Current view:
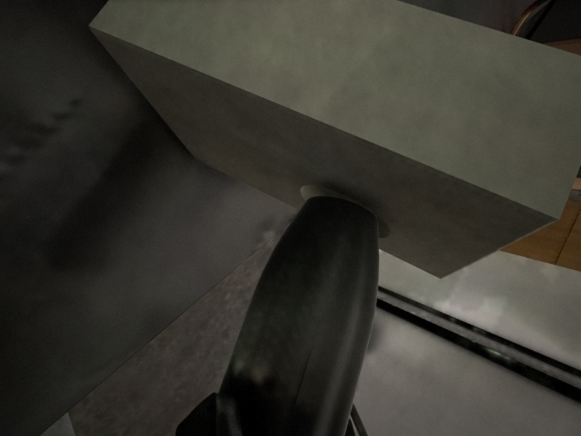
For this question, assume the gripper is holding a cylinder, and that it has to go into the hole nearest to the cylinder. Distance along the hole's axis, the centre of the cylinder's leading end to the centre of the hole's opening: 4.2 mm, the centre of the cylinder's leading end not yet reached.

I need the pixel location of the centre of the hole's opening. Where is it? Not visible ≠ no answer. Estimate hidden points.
(343, 212)

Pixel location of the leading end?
(342, 208)

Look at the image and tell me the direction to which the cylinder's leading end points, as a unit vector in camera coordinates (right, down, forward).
[0.31, -0.92, 0.23]

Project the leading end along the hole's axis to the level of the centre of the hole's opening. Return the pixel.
(347, 198)

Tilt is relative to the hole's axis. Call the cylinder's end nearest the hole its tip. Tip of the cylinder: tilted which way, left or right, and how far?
11° to the left

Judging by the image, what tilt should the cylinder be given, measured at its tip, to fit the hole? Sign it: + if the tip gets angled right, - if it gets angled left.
11°

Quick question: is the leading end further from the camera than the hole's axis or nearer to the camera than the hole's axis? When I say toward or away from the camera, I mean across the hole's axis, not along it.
Nearer

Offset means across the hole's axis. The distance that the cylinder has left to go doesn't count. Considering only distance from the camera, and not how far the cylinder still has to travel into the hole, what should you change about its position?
Move it farther from the camera

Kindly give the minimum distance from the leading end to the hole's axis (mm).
17.9 mm
